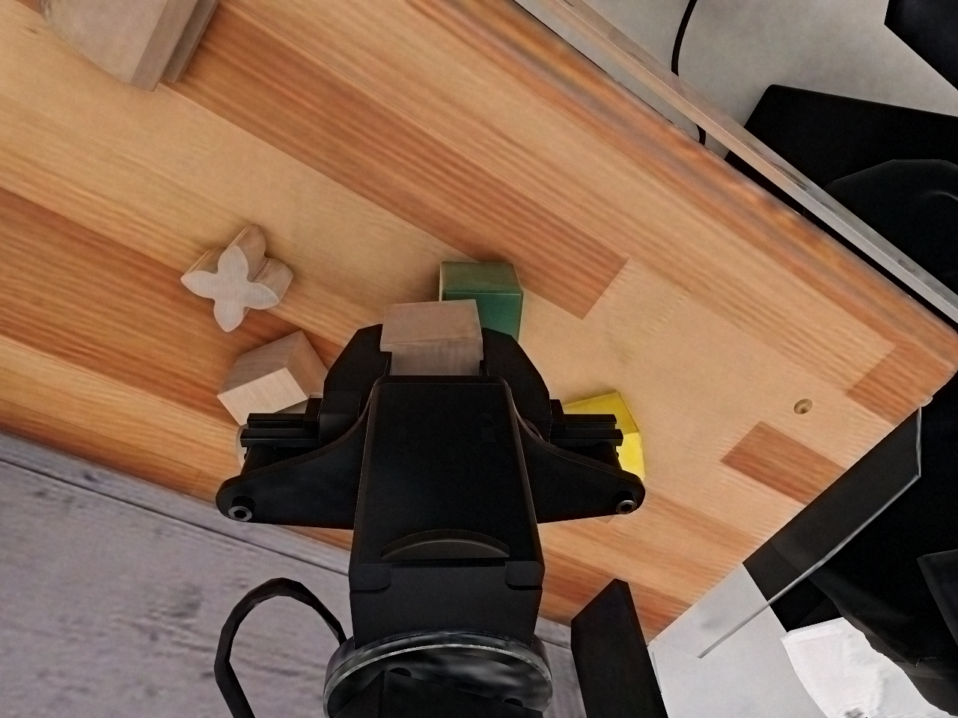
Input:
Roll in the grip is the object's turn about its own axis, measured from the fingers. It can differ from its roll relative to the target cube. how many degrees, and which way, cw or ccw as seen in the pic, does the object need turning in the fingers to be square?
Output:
5° cw

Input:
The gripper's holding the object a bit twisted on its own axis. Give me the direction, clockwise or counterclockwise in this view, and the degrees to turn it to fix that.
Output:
Clockwise, 5°

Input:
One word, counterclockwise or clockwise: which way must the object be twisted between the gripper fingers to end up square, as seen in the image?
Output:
clockwise

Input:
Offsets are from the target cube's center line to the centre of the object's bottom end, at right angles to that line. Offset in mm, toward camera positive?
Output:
1.3 mm

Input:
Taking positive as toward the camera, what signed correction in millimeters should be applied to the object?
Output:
-1.3 mm

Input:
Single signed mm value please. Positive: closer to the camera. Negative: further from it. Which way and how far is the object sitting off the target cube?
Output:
1.3

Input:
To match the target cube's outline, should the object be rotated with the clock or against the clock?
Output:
with

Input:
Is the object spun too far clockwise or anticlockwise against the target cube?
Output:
anticlockwise

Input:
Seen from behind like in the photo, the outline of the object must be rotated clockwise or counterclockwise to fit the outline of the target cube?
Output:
clockwise

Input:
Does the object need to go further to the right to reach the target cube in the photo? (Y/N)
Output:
Y

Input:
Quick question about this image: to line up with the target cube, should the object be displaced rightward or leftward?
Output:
It should be displaced rightward.
